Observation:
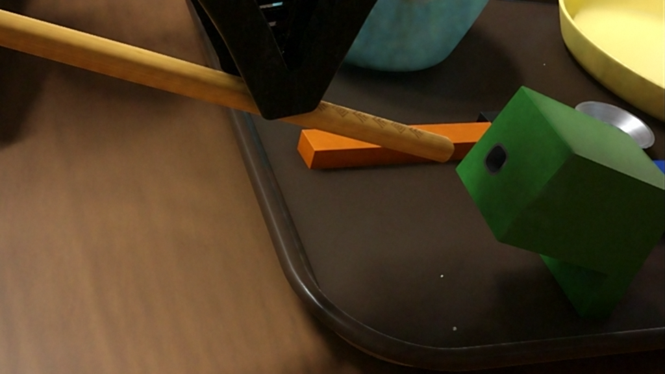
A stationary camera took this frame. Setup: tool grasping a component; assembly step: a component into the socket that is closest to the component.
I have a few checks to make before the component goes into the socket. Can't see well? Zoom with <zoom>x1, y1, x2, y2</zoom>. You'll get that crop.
<zoom>340, 50, 530, 240</zoom>
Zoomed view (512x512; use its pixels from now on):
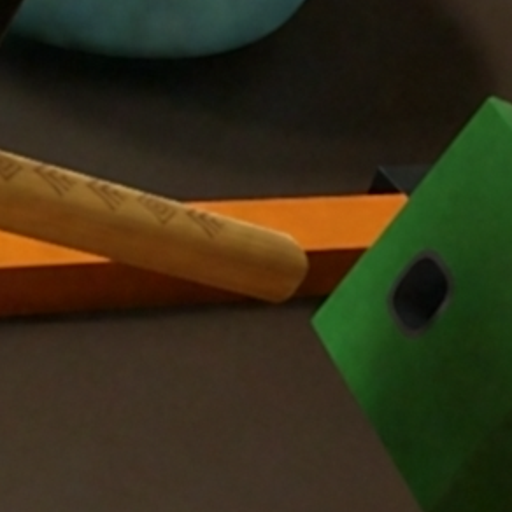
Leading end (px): [287, 270]
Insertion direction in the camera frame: [0.82, 0.25, 0.51]
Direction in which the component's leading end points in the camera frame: [0.79, 0.17, 0.59]
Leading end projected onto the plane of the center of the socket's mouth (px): [405, 312]
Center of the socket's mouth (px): [420, 293]
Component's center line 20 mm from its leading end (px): [154, 233]
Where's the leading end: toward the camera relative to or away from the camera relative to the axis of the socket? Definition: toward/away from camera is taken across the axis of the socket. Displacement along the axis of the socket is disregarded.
Away
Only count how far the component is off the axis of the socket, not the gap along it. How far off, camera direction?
1.2 mm too far from the camera.
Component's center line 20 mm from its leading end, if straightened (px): [146, 219]
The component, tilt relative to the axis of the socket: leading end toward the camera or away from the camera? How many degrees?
Away, 6°
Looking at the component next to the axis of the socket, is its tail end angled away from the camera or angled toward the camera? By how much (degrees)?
Toward, 6°
